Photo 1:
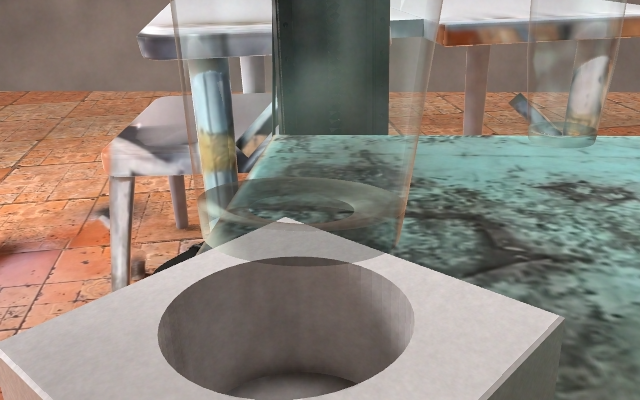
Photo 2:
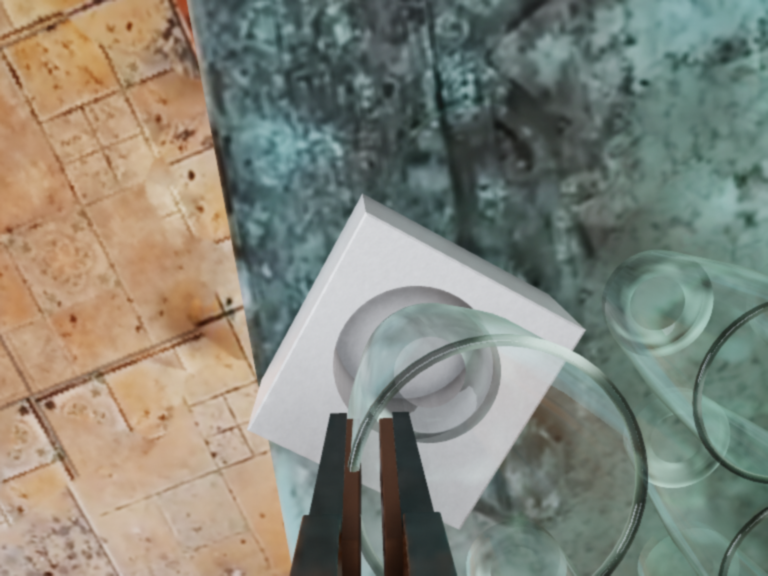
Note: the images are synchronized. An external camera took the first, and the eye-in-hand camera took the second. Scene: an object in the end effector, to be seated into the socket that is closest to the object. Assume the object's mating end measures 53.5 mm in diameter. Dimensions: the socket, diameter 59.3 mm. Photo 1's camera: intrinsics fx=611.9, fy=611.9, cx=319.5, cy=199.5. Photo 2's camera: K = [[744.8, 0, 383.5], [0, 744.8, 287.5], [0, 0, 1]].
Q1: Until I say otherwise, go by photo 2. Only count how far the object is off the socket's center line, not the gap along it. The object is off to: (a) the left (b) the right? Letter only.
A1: b

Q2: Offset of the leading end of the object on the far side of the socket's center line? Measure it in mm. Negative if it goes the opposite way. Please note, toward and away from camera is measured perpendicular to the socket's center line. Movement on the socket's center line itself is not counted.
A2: -4.6

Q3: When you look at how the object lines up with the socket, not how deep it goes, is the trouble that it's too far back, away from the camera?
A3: No

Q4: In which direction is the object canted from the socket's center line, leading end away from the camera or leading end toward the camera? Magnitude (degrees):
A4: Away, 7 degrees

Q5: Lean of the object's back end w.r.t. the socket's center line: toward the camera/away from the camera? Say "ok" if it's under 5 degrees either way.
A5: Toward

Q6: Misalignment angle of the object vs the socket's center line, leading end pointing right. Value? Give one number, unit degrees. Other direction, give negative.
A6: -4

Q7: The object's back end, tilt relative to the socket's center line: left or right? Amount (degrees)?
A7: Right, 4 degrees

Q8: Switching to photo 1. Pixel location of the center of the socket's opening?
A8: [287, 314]

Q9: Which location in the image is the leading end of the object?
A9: [301, 231]

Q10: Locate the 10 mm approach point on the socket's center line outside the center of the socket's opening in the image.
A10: [285, 277]

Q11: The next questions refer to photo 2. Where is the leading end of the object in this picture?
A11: [427, 368]

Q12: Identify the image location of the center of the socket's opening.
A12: [414, 364]

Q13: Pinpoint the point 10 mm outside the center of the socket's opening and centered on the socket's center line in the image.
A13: [416, 374]

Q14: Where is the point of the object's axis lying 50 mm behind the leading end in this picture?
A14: [453, 409]

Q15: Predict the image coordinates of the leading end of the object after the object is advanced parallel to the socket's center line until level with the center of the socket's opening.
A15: [421, 350]

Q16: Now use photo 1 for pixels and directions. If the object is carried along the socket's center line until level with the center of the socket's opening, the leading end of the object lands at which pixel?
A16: [304, 303]
